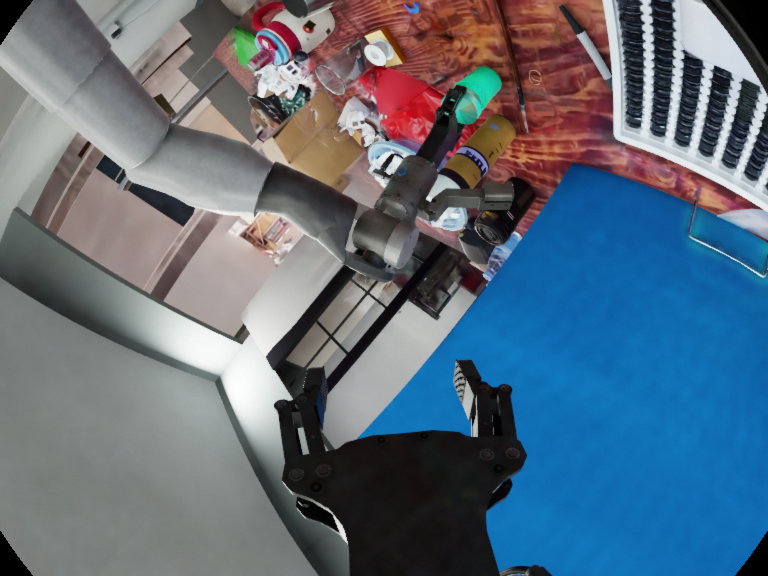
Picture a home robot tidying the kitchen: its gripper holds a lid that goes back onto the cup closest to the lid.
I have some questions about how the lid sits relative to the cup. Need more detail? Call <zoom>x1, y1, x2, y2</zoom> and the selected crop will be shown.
<zoom>420, 50, 520, 150</zoom>
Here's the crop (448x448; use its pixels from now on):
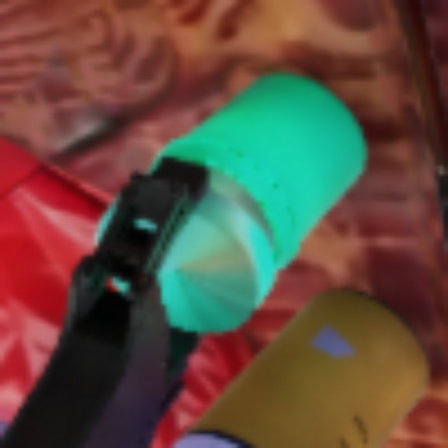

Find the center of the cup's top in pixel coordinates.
(211, 219)

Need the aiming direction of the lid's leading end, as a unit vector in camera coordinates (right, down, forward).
[0.51, -0.85, 0.11]

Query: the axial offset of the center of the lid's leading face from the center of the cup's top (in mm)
14.2 mm

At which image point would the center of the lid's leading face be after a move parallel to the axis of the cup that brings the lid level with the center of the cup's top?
(212, 225)

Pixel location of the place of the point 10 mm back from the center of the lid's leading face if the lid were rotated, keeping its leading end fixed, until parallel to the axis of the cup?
(177, 259)

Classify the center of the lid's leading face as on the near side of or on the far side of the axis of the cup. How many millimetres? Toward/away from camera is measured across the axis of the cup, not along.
Hard to tell from this view: probably between 2.0 mm to the near side and 10.0 mm to the far side. A closer look or another angle would help.

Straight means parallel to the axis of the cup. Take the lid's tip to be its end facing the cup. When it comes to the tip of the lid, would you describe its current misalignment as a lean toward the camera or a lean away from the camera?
Away

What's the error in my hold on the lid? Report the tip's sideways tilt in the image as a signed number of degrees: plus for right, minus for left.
-8°

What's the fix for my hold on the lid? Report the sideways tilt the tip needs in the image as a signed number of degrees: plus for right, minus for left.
8°
